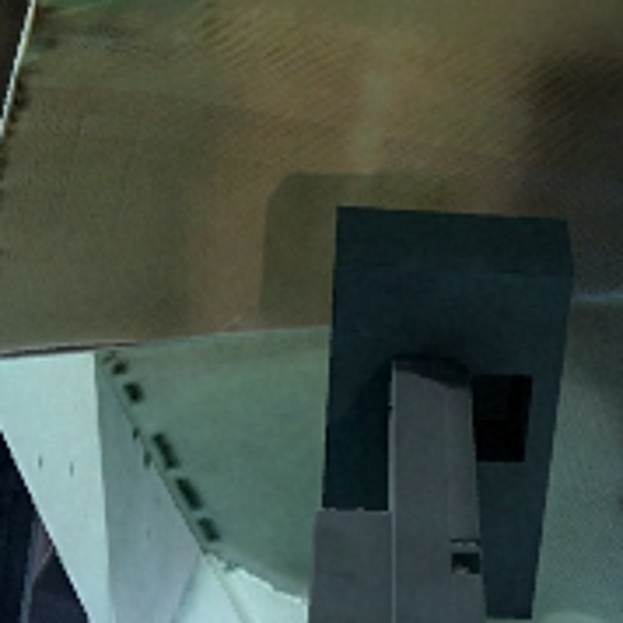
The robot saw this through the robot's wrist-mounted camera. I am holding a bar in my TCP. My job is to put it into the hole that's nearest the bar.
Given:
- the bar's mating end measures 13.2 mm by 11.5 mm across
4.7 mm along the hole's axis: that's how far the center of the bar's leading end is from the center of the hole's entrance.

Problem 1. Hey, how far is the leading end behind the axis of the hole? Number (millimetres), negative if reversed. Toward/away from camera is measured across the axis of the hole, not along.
-7
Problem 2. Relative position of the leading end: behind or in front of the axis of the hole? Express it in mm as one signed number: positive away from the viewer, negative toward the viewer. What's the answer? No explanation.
-7
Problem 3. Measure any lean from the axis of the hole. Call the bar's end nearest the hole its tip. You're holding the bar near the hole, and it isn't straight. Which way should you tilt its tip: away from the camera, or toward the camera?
toward
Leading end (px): (428, 398)
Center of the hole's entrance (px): (482, 418)
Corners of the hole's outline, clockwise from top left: (439, 371), (533, 376), (523, 463), (431, 458)
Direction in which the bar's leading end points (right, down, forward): [-0.02, -0.52, 0.86]
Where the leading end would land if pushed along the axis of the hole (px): (428, 382)
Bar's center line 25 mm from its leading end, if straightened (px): (430, 493)
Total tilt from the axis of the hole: 3°
